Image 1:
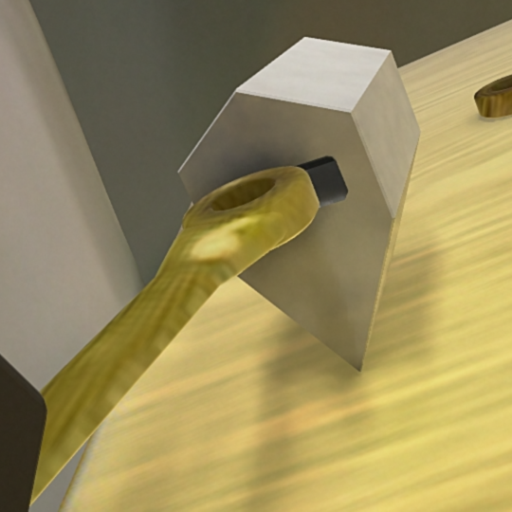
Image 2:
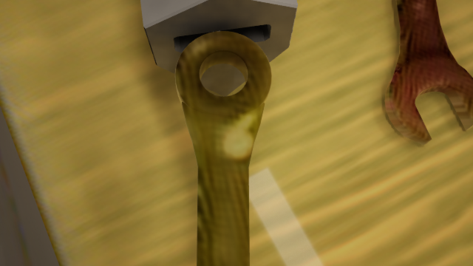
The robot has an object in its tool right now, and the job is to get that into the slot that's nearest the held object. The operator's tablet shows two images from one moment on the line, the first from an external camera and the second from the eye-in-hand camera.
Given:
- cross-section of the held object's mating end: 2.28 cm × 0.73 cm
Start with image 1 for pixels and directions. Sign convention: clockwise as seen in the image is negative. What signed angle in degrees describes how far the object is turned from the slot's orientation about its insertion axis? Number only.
-3
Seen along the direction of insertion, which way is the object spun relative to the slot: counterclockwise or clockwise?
It's spun clockwise.
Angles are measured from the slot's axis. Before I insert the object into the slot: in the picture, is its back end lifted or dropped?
Dropped
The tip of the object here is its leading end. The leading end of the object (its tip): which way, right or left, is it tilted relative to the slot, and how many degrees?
Right, 7°
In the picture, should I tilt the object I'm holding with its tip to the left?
Yes
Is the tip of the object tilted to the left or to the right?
The tip is tilted to the right.
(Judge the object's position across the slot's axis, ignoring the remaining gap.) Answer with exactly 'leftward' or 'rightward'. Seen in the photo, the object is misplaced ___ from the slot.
leftward
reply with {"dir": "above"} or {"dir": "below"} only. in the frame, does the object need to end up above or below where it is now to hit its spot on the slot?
{"dir": "below"}
